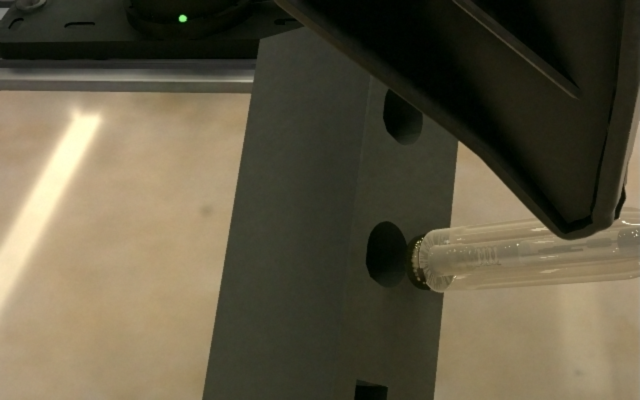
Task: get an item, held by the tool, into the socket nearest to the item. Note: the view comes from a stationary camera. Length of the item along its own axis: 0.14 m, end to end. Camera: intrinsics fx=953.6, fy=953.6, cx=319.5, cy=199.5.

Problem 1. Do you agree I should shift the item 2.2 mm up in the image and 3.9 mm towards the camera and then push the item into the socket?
Yes. It's already straight, so go ahead.

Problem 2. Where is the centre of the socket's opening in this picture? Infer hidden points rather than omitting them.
[387, 255]

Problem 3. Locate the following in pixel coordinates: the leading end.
[417, 263]

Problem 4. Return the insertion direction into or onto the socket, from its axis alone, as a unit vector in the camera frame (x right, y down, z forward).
[-0.74, 0.09, 0.67]

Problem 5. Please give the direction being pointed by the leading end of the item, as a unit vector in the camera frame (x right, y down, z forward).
[-0.73, 0.12, 0.68]

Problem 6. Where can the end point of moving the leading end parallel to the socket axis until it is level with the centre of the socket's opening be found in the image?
[397, 264]

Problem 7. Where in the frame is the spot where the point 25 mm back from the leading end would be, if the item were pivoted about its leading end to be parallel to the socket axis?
[511, 257]
